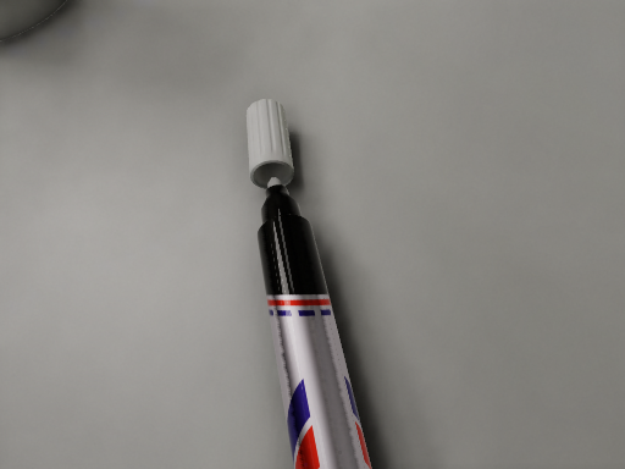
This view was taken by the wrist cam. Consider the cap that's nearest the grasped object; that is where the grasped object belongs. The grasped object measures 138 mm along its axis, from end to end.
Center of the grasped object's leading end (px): (273, 178)
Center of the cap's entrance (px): (272, 175)
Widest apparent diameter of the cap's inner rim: 38 px
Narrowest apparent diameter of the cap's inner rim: 25 px
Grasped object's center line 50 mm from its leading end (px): (303, 324)
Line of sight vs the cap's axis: 48.8 degrees
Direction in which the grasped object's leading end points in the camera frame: [-0.19, -0.76, 0.62]
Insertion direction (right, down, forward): [-0.12, -0.82, 0.57]
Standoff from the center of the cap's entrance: 3.4 mm
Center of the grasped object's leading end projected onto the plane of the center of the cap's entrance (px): (272, 169)
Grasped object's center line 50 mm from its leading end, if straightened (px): (289, 333)

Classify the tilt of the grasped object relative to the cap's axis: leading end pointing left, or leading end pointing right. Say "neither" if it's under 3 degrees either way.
Left

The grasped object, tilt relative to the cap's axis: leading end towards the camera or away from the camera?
Away

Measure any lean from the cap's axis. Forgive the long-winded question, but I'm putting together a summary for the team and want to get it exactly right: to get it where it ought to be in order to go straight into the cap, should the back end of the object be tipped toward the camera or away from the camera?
Away

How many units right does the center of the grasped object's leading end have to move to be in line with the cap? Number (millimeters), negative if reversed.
-0.3

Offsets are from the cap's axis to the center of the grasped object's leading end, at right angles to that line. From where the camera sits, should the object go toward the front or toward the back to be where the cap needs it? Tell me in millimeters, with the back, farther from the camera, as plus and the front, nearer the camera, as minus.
+2.7 mm
